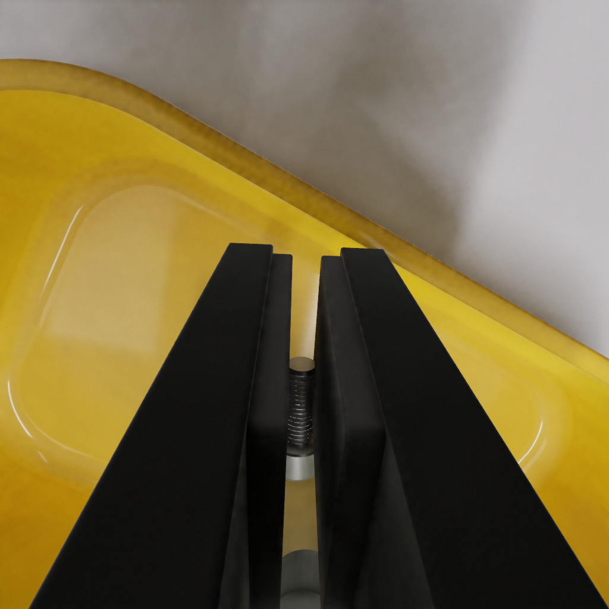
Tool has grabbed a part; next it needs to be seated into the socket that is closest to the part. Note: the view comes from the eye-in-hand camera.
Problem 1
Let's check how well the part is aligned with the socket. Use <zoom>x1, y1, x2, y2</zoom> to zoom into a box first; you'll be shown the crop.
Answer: <zoom>110, 249, 470, 609</zoom>
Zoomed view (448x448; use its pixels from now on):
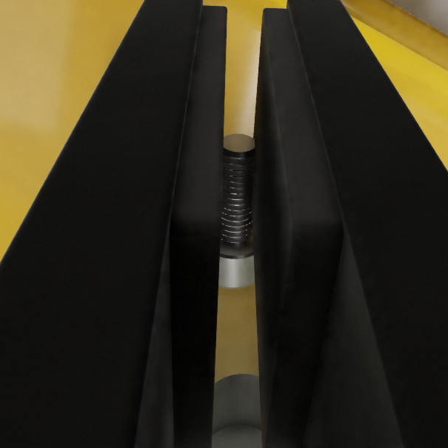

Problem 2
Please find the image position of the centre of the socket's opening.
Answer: (245, 414)

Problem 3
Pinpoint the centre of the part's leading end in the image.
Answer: (231, 265)

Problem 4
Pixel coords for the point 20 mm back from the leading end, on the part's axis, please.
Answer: (238, 147)

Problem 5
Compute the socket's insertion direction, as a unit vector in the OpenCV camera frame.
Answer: [-0.05, 0.95, 0.30]

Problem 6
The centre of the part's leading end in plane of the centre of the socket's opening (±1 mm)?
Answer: no

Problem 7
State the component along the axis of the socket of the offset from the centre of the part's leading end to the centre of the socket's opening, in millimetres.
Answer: 29.9 mm

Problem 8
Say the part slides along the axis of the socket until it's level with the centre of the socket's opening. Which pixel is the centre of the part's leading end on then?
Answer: (223, 417)

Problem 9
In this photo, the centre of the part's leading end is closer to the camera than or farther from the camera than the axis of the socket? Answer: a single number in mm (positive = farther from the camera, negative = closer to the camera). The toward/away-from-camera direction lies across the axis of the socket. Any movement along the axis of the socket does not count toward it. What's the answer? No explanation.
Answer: -0.9

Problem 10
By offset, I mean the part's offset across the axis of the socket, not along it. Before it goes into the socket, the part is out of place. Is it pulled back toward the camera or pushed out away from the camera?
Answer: Pulled back

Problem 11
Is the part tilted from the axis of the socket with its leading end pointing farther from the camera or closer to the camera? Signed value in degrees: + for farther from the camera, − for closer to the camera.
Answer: 5

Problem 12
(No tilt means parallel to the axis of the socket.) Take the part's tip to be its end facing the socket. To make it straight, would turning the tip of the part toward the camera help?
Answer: Yes
